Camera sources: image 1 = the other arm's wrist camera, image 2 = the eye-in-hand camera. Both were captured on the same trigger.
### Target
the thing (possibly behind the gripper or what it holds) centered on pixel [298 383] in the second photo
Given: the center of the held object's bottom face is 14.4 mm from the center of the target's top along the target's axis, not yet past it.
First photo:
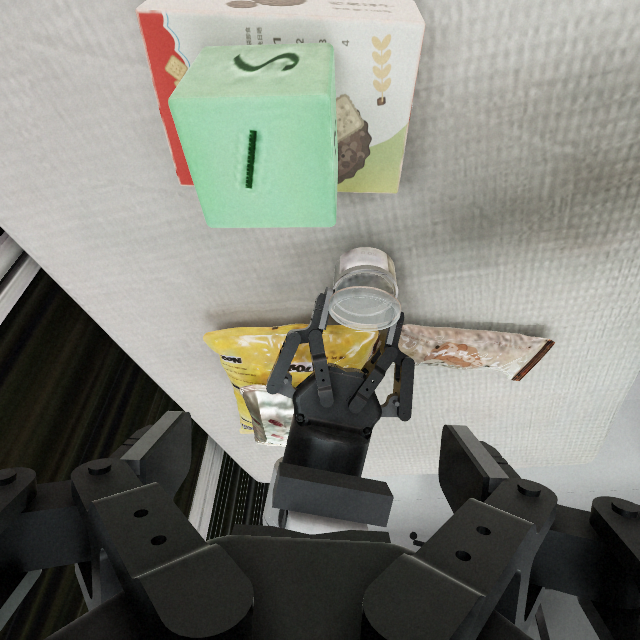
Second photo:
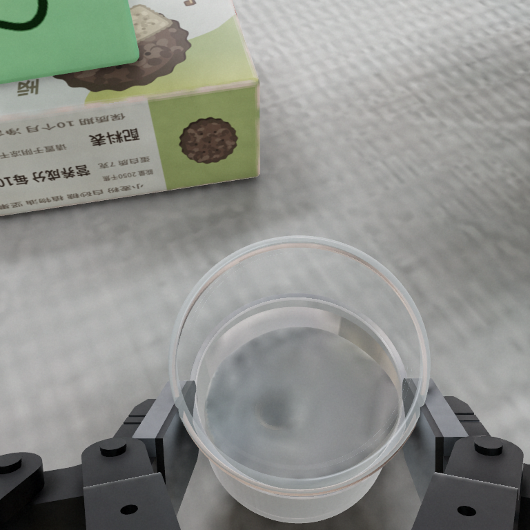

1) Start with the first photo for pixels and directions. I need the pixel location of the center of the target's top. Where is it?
(364,294)
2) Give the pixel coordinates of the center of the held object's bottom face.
(364,306)
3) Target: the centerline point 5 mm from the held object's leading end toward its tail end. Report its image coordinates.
(364,311)
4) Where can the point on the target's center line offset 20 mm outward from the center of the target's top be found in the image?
(365,311)
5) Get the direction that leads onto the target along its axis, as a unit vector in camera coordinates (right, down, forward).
[0.04, -0.75, 0.66]
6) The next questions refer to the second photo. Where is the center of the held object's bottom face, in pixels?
(297,358)
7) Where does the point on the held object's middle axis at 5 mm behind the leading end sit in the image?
(297,353)
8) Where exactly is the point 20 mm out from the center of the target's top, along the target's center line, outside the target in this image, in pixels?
(300,346)
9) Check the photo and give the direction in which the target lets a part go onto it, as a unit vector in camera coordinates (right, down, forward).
[0.02, 0.60, 0.80]
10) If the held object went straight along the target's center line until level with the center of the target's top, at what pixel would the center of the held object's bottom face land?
(296,384)
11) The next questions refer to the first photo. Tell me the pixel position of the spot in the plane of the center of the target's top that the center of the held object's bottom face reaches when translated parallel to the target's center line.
(364,294)
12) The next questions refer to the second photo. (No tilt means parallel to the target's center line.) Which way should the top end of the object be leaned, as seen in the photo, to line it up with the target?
Right
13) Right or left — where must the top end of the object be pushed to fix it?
It must be pushed to the right.
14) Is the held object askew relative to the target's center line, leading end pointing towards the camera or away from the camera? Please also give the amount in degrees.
13.1° away
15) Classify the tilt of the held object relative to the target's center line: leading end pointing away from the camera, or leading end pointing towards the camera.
away
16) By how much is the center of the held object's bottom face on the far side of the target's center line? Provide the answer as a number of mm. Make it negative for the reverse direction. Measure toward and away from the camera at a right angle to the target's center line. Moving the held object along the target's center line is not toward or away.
-0.3
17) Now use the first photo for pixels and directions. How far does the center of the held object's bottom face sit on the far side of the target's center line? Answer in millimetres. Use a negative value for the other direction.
0.1
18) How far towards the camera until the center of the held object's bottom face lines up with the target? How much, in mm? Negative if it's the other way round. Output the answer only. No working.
0.1
